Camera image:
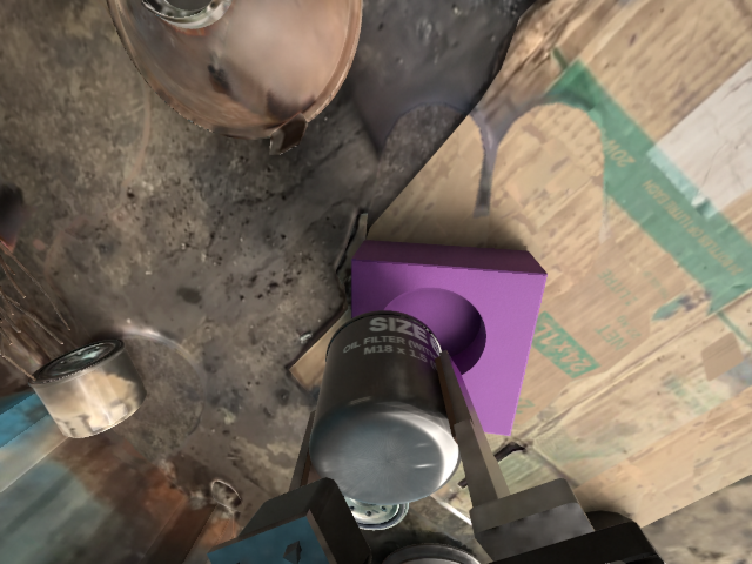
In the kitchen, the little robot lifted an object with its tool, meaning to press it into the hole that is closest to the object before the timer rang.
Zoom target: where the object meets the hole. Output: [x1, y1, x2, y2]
[240, 160, 560, 480]
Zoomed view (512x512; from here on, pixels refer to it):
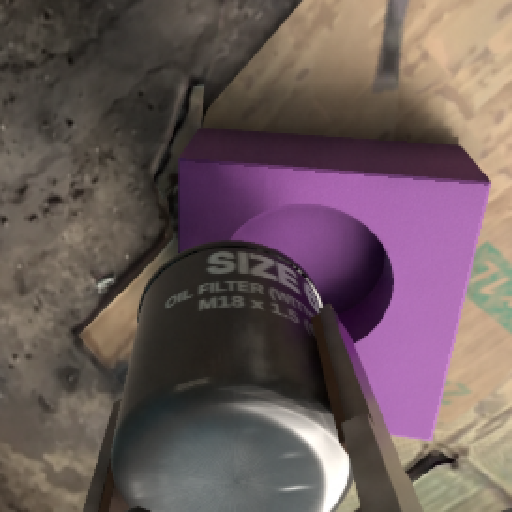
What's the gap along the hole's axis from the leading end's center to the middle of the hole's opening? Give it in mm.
24.2 mm
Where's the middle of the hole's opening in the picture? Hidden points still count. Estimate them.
(303,283)
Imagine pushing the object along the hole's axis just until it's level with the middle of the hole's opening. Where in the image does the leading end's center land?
(238,283)
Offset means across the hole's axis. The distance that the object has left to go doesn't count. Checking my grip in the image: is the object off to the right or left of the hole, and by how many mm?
Left, 26.3 mm
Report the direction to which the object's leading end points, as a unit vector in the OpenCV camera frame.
[0.01, -0.43, 0.90]
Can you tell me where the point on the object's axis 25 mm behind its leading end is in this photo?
(231,364)
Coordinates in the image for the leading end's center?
(230,316)
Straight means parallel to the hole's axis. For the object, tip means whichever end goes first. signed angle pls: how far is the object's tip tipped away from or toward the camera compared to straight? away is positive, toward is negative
-3°
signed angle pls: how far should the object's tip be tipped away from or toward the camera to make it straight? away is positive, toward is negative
+3°
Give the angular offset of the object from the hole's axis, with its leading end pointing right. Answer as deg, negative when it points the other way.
-9
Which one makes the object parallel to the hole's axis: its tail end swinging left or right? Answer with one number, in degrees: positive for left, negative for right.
9
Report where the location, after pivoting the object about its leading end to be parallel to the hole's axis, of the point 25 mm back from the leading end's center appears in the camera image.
(220,360)
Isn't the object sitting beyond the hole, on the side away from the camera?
Yes
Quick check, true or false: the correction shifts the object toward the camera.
True
